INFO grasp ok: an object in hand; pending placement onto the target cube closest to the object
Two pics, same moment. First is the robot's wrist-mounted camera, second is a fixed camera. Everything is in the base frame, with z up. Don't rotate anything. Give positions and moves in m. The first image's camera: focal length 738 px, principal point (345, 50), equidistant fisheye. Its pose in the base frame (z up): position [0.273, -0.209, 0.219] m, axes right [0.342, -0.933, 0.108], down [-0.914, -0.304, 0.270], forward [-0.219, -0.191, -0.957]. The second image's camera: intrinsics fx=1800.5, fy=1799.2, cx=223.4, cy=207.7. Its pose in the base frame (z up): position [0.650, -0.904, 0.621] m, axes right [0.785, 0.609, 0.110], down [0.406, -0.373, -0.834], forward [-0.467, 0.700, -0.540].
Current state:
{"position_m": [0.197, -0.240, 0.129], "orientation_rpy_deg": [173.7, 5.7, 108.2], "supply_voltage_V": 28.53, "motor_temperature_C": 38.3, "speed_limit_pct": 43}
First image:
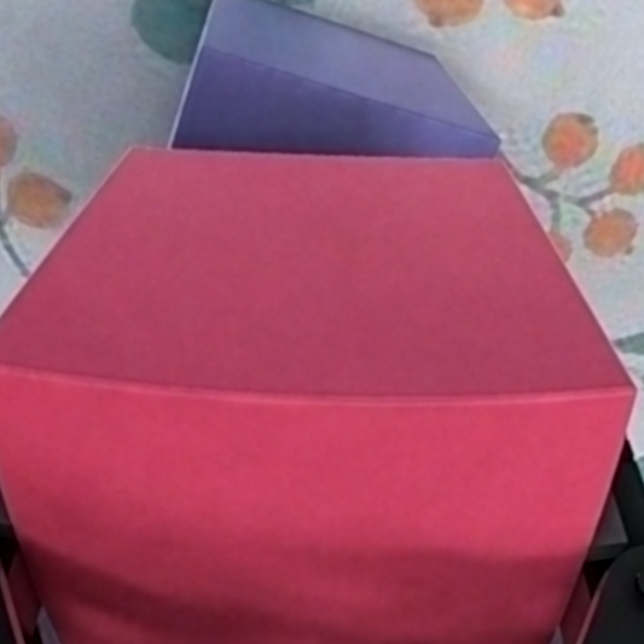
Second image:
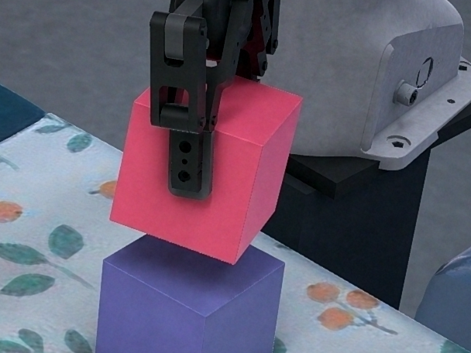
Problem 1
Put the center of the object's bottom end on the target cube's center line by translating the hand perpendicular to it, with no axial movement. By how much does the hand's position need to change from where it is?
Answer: [0.004, 0.001, 0.000]
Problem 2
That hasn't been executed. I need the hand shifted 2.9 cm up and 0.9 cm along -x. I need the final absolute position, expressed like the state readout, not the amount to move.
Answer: [0.188, -0.240, 0.158]
